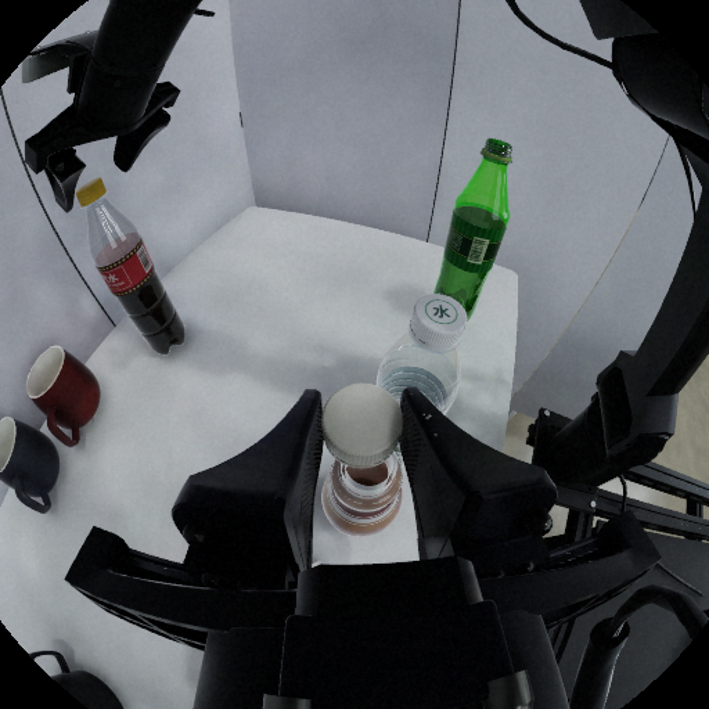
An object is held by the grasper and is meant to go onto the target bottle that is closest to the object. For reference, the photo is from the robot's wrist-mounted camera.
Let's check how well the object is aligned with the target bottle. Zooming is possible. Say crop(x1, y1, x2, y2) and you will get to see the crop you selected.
crop(290, 360, 470, 540)
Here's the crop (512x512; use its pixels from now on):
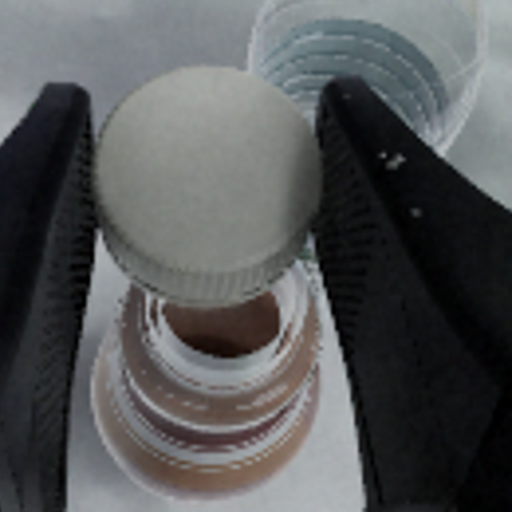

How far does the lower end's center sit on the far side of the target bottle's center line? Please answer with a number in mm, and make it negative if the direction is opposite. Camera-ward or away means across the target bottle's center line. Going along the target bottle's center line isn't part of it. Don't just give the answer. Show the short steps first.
Lower end at (204, 205), target bottle at (227, 292)
Gap along the axis ≈ 10.8 mm
Pushed straight on, it lands at (202, 230)
Its miss has a component of 57.7 px farther from the camera
Scale that way ≈ 5.99 px/mm
Offset = 57.7 / 5.99 = 9.6 mm
=> 9.6

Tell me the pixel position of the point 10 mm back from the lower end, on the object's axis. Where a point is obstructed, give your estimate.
(206, 179)

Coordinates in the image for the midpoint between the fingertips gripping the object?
(204, 130)

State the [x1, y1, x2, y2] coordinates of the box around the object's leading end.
[97, 111, 310, 308]

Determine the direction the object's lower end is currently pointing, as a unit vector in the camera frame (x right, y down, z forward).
[-0.01, 0.59, 0.81]

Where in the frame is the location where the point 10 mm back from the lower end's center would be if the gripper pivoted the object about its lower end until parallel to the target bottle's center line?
(206, 179)

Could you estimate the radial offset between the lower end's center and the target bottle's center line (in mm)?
11.0
